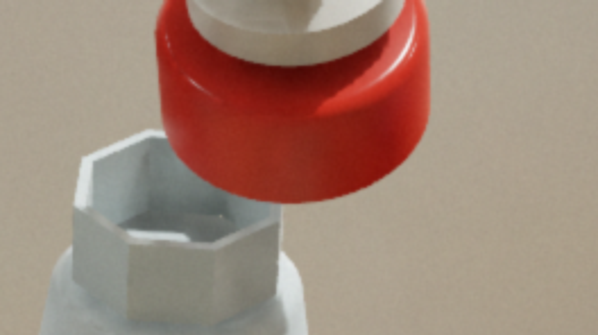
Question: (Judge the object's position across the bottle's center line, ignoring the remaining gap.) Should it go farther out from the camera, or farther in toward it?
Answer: Farther out from the camera, 3.5 mm.
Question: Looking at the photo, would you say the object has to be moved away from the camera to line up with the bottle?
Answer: Yes
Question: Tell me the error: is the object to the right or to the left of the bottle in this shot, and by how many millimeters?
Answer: To the right, 13.7 millimeters
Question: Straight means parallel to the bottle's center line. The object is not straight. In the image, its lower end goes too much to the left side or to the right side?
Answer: right
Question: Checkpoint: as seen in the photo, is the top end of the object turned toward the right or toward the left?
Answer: left
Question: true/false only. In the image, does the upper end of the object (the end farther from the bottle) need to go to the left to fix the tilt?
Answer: false
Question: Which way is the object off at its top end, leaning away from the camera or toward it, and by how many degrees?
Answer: Toward the camera, 13°
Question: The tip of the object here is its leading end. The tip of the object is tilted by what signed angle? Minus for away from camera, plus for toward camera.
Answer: -13°
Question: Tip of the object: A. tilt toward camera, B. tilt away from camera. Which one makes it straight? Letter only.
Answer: A
